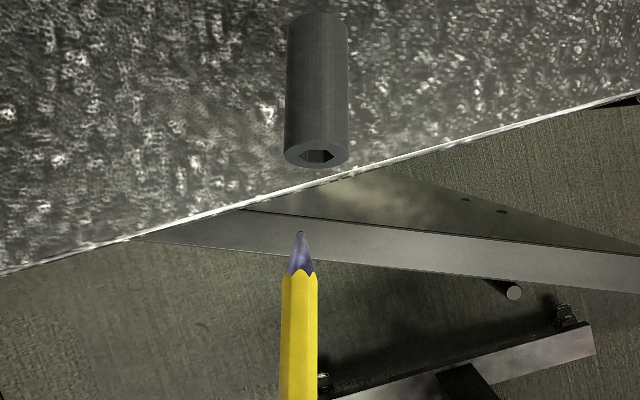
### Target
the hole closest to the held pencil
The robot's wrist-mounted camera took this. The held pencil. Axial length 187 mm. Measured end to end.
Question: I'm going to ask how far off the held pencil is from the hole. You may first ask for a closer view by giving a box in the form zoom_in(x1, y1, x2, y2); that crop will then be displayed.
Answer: zoom_in(120, 90, 400, 370)
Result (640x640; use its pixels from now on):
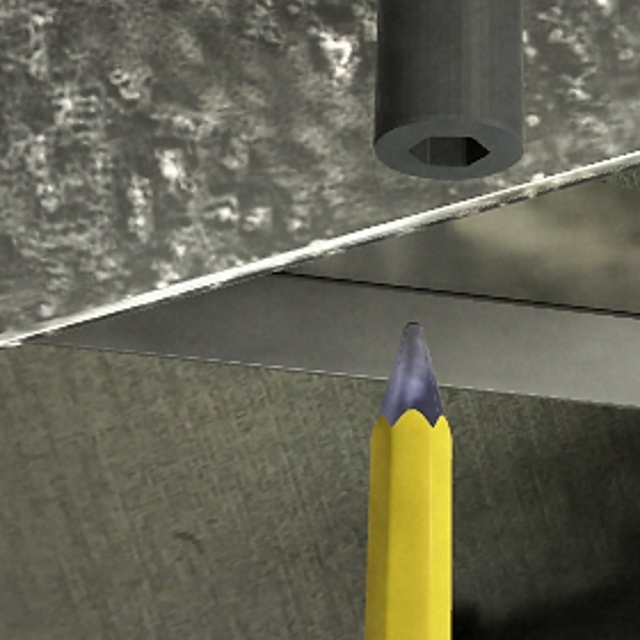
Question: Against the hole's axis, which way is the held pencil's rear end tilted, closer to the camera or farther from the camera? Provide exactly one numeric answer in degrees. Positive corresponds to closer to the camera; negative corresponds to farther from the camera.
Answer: 7
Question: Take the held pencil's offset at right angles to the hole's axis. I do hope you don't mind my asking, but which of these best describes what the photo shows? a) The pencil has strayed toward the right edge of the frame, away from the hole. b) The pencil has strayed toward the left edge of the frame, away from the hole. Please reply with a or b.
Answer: b
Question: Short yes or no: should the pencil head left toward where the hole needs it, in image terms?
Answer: No
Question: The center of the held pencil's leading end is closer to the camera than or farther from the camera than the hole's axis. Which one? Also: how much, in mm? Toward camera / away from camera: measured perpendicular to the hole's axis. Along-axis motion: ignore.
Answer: Closer, 3 mm
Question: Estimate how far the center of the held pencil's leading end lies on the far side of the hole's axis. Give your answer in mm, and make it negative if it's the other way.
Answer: -3
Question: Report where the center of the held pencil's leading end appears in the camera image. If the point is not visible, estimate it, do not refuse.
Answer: (413, 324)
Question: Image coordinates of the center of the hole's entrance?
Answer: (449, 151)
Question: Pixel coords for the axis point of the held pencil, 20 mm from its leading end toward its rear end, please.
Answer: (409, 525)
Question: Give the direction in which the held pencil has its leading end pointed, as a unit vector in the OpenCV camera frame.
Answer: [0.00, -0.90, 0.44]
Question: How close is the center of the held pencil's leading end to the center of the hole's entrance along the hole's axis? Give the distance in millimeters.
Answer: 20 mm
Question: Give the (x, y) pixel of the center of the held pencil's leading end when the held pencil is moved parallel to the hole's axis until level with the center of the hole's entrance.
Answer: (416, 138)
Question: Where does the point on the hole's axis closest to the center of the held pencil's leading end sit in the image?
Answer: (447, 333)
